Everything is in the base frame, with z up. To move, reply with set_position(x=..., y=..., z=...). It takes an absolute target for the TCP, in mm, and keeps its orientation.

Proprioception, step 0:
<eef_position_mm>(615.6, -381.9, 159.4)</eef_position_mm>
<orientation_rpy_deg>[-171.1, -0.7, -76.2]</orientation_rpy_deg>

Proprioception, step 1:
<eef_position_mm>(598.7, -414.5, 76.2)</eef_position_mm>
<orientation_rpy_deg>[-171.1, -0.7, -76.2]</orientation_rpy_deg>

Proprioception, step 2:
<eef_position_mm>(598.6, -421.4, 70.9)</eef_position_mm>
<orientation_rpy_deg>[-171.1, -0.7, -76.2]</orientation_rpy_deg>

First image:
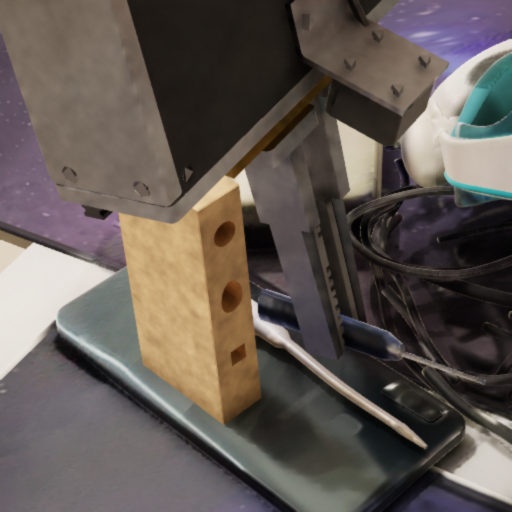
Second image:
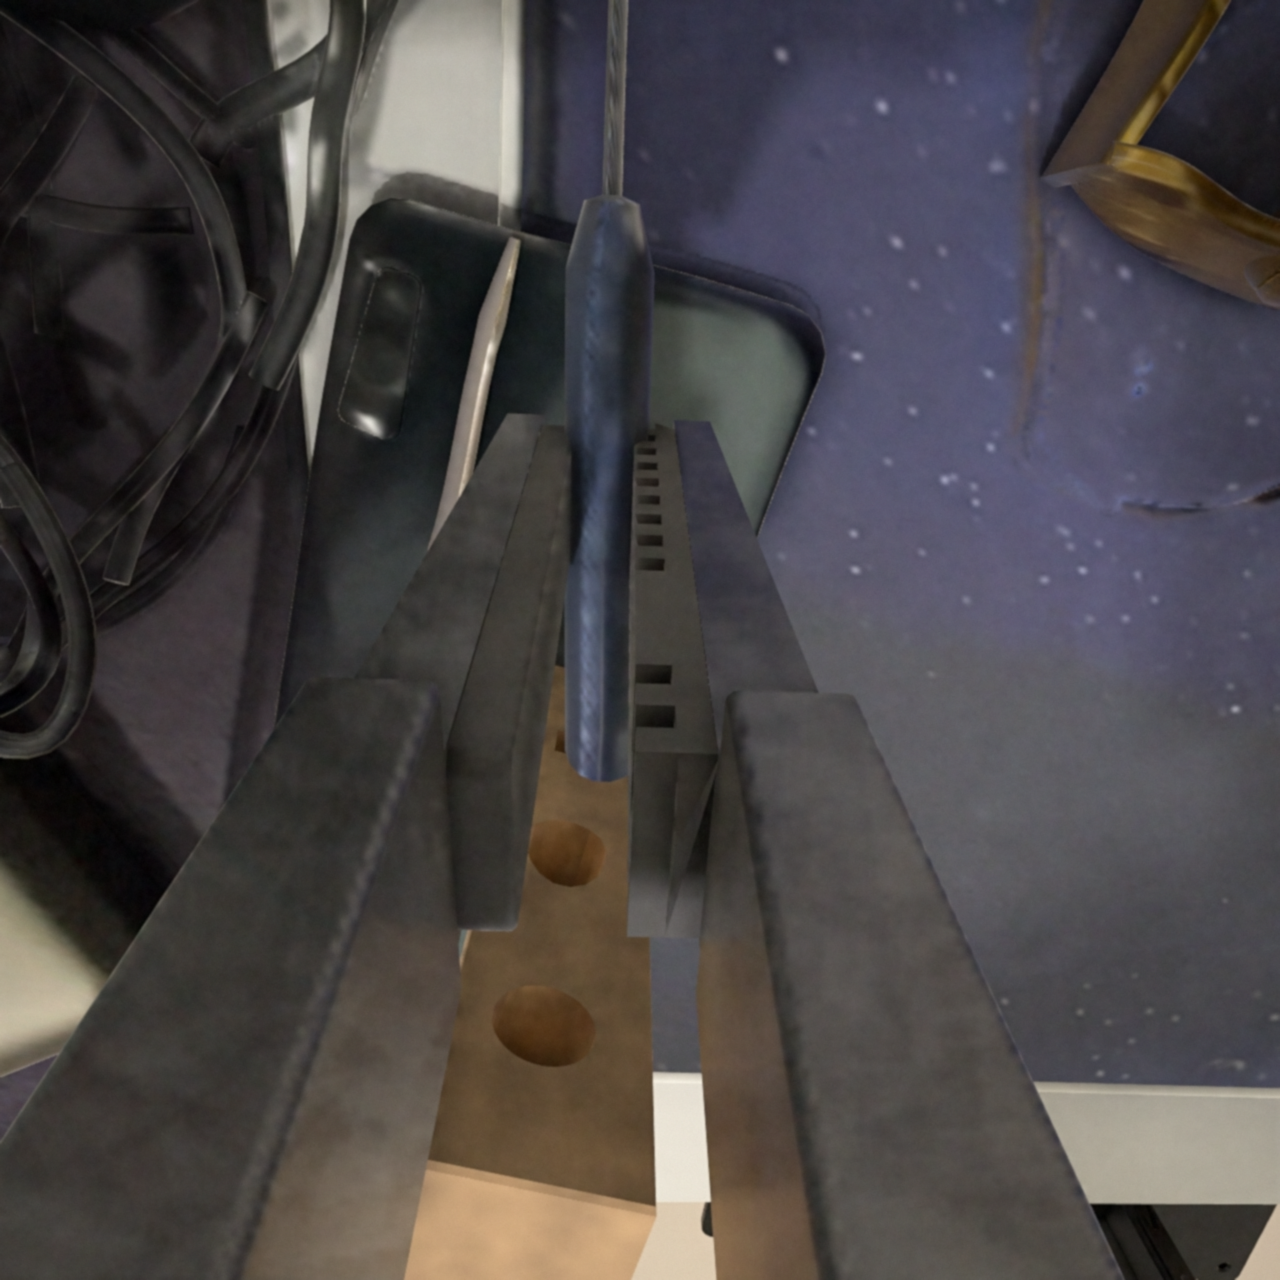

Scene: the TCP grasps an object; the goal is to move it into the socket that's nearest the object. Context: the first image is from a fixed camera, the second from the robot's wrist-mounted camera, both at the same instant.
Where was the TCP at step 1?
(598.7, -414.5, 76.2)
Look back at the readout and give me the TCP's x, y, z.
(598.6, -421.4, 70.9)
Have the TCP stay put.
set_position(x=598.6, y=-421.4, z=70.9)
